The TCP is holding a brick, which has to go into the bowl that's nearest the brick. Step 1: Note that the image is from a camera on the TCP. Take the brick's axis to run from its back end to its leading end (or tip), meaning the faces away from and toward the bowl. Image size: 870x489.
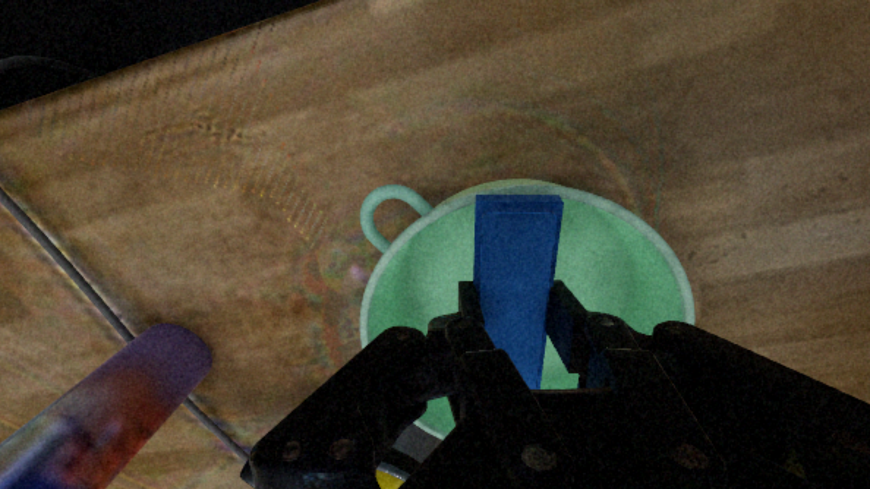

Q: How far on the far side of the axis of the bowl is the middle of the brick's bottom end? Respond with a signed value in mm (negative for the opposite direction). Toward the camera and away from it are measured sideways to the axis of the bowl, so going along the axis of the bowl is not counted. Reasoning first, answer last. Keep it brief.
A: Leading end at (509, 300), bowl at (519, 346)
Gap along the axis ≈ 3.6 mm
Pushed straight in, it lands at (508, 296)
Its miss has a component of 50.8 px towards the camera
Scale that way ≈ 1.81 px/mm
Offset = 50.8 / 1.81 = 28.1 mm
=> -28.1
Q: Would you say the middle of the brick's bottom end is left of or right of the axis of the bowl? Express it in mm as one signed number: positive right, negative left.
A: -1.6
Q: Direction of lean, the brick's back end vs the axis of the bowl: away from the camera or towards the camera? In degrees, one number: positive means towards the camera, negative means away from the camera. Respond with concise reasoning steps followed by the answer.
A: Leading end at (509, 300)
10 mm back along its center line: (510, 313)
If it were straight, that would be at (510, 313)
The difference has a component of 0.0 px towards the camera
At about 2.03 px/mm, that's 0.0 / 2.03 = 0.0 mm
Its back end leans asin(0.0 / 10) = 0° that way
=> 0
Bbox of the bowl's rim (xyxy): [367, 196, 684, 453]
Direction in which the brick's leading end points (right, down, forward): [0.09, -0.44, 0.89]
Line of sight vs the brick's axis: 32°
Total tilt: 0°
